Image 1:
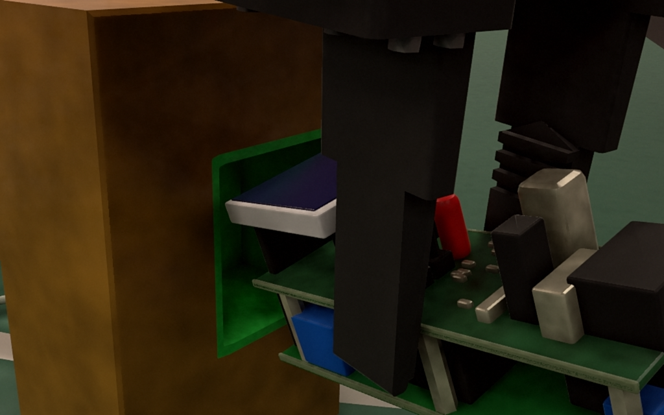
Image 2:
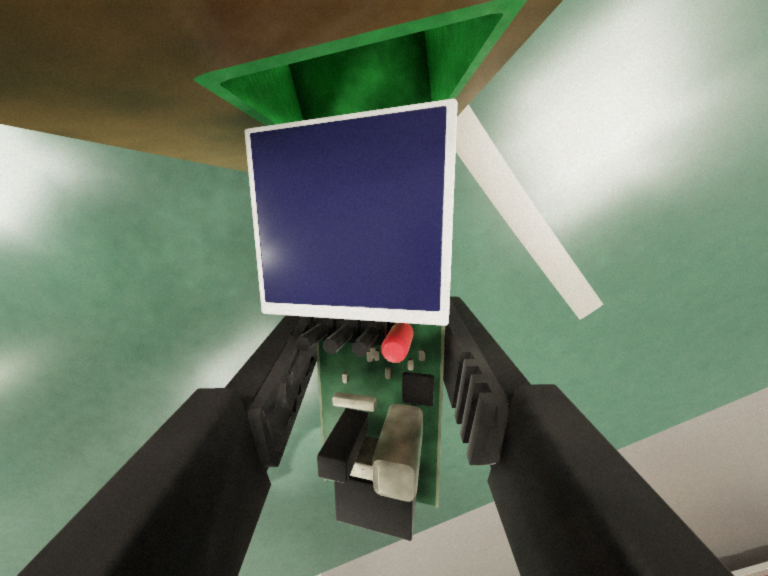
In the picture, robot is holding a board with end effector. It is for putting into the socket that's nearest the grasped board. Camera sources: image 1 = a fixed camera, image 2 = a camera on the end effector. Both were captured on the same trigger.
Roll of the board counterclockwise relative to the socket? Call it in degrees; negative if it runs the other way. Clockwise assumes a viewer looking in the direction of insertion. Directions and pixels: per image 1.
13

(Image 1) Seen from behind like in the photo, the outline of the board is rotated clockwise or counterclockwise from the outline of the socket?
counterclockwise

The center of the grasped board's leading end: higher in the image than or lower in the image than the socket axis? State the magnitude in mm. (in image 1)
Lower, 0.3 mm

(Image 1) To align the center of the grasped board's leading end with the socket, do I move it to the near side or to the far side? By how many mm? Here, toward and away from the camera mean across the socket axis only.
Far side, 0.3 mm

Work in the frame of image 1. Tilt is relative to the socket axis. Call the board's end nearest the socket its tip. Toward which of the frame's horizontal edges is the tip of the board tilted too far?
Toward the bottom edge

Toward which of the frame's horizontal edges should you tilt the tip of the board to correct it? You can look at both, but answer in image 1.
Toward the top edge

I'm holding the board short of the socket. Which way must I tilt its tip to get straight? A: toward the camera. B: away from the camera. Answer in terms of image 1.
A

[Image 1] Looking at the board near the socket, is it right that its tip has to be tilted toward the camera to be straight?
Yes

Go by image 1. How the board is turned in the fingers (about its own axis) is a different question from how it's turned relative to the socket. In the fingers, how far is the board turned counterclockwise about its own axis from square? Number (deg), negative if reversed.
14
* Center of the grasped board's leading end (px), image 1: (308, 249)
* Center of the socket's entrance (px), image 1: (278, 238)
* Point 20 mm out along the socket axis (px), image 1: (343, 259)
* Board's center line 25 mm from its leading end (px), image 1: (382, 263)
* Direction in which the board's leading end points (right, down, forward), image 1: [-0.64, -0.08, 0.76]
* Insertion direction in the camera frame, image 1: [-0.78, -0.23, 0.59]
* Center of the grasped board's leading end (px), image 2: (374, 160)
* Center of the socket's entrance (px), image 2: (366, 109)
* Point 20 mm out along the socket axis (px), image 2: (384, 205)
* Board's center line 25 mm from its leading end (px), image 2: (375, 268)
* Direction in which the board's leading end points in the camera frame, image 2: [-0.01, -0.99, -0.16]
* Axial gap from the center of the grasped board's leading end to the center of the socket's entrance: 10.0 mm
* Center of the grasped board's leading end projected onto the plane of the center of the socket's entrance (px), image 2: (365, 110)
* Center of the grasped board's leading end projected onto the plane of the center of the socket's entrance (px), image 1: (277, 238)
